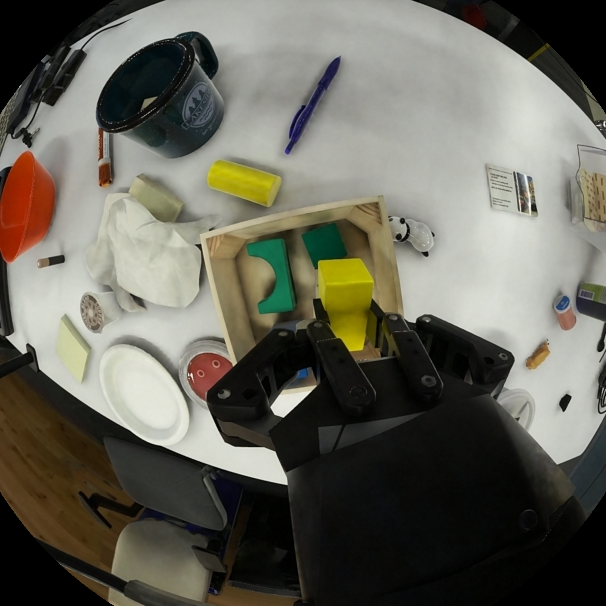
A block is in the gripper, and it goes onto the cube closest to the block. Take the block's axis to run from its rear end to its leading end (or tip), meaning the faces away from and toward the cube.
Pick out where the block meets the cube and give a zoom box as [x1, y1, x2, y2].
[270, 240, 400, 370]
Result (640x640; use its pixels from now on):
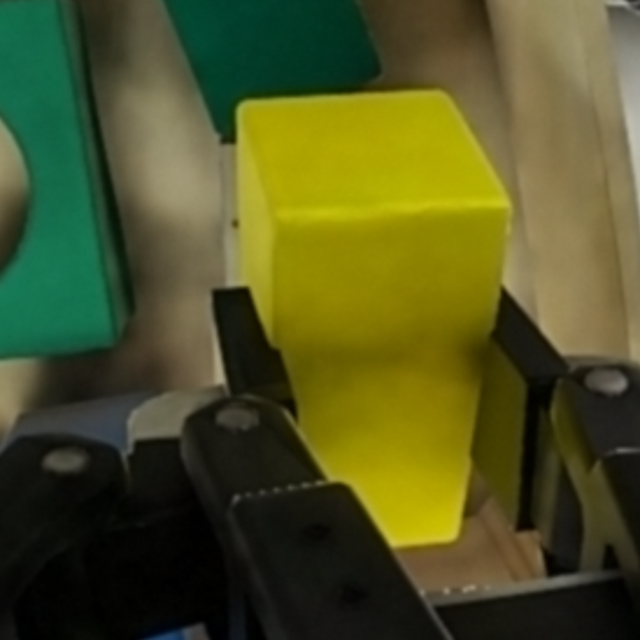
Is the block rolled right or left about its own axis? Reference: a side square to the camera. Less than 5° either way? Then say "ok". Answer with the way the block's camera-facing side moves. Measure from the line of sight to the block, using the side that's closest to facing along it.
right
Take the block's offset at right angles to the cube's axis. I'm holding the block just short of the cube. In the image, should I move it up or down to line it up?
up
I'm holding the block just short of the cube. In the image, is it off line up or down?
down
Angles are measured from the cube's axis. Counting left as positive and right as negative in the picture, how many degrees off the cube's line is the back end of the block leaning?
-6°
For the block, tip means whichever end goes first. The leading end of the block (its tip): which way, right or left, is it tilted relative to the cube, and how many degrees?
Left, 6°
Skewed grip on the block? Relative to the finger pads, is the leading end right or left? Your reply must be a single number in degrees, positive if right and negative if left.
0
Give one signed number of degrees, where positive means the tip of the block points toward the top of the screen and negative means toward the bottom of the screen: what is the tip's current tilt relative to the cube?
27
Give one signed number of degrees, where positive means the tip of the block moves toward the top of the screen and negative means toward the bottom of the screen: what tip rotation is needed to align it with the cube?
-27
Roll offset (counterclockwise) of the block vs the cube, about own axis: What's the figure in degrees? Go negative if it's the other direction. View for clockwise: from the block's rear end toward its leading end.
0
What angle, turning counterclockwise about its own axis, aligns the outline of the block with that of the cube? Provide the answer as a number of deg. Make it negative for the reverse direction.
0
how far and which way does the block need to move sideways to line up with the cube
1.8 mm left
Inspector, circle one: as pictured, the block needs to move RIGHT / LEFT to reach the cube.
Left
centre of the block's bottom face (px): [336, 271]
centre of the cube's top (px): [317, 233]
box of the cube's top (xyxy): [218, 135, 412, 330]
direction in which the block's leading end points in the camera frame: [-0.06, -0.62, 0.78]
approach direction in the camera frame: [0.05, -0.19, 0.98]
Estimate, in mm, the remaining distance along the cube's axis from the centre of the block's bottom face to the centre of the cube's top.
Can't tell exactly when looking along the axis: probably 3 to 24 mm. A look from the side would settle it.
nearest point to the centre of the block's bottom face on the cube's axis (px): [325, 248]
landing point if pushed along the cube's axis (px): [327, 255]
